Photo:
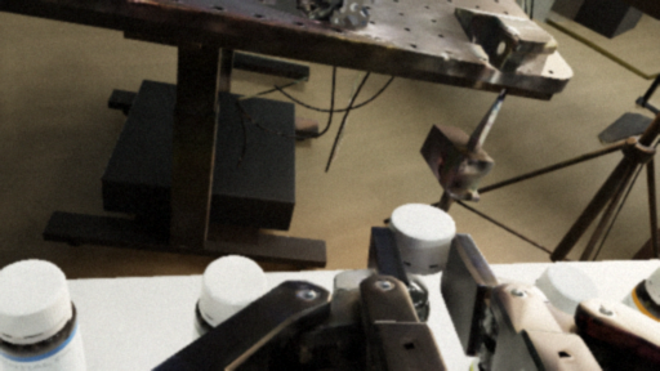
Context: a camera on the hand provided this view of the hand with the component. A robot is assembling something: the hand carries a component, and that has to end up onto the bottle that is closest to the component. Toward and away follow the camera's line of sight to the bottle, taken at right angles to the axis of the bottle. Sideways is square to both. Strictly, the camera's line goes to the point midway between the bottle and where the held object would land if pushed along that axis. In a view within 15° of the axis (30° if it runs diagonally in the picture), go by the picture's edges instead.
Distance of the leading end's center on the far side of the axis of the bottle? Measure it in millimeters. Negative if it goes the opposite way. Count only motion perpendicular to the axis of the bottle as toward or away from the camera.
-7

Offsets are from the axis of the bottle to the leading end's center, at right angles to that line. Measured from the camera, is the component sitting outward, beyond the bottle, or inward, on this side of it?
Inward

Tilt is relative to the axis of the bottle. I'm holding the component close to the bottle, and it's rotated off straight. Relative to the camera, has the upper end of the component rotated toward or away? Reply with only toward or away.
away

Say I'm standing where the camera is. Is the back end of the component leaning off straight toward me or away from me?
Away

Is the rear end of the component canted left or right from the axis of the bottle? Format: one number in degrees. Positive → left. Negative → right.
12

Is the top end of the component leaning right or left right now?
Left
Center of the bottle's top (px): (408, 288)
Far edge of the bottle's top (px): (415, 274)
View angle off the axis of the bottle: 43°
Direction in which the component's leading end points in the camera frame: [-0.07, 0.85, 0.52]
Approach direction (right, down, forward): [-0.22, 0.74, 0.64]
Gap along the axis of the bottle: 24 mm
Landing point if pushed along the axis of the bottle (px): (394, 298)
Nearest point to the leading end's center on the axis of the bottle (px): (430, 244)
